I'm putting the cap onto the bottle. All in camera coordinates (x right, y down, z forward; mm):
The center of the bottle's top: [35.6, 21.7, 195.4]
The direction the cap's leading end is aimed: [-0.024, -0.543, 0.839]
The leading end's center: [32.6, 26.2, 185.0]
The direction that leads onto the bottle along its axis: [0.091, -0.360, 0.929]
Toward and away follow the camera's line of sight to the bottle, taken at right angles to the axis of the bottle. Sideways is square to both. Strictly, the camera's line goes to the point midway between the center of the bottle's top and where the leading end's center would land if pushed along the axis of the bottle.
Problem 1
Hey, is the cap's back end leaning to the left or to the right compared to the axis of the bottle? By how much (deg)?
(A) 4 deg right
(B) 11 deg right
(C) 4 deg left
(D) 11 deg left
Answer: A
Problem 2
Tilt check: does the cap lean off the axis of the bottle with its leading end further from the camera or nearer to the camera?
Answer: Nearer
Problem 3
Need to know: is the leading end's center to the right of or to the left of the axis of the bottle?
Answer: Left
